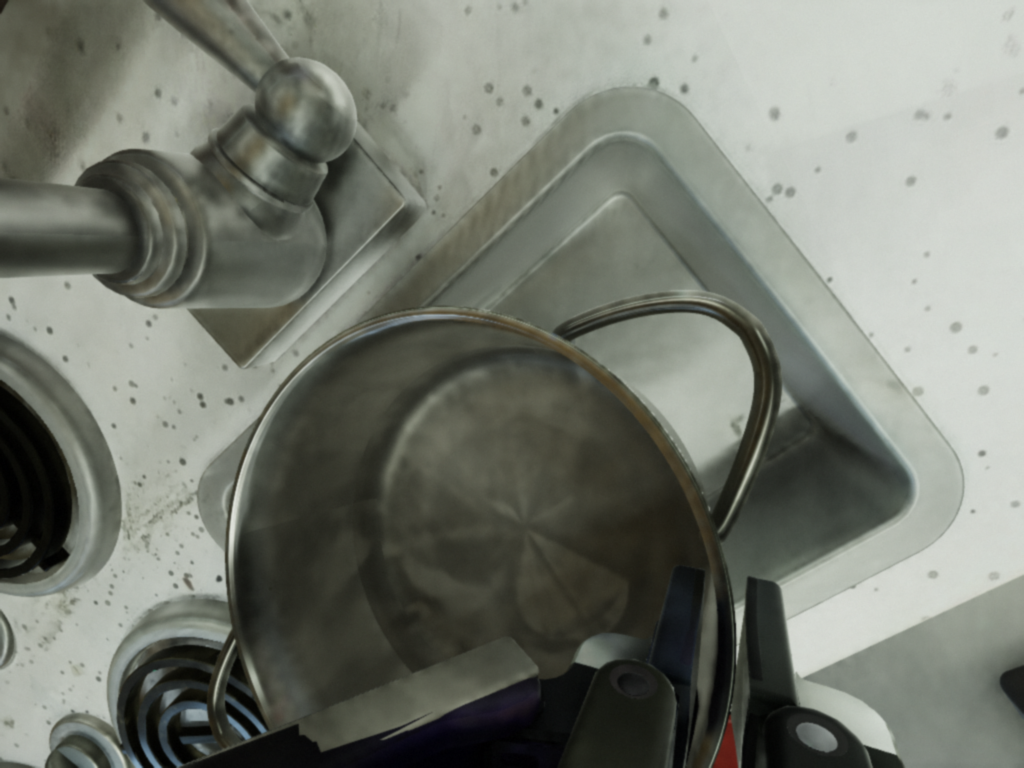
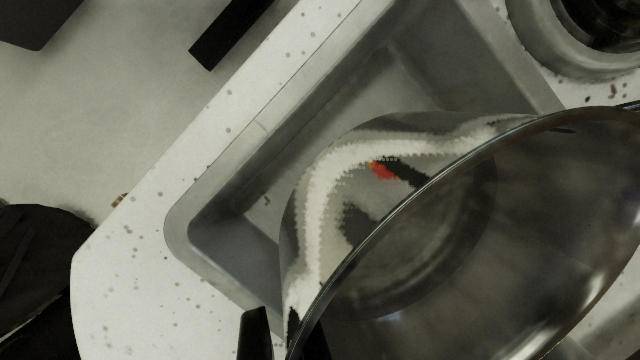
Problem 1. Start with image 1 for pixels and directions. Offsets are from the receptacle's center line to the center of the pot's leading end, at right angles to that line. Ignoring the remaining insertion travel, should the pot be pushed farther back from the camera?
Yes.
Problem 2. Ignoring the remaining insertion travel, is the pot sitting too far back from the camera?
No.
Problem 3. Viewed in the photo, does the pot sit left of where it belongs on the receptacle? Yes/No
No
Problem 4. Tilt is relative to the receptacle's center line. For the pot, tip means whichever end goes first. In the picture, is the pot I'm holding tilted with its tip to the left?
No
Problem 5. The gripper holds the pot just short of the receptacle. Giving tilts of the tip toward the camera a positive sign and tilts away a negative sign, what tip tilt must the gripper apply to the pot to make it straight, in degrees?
+10°
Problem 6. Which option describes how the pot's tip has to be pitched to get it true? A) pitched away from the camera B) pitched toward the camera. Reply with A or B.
B
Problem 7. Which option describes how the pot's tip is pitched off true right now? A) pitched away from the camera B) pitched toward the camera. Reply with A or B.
A
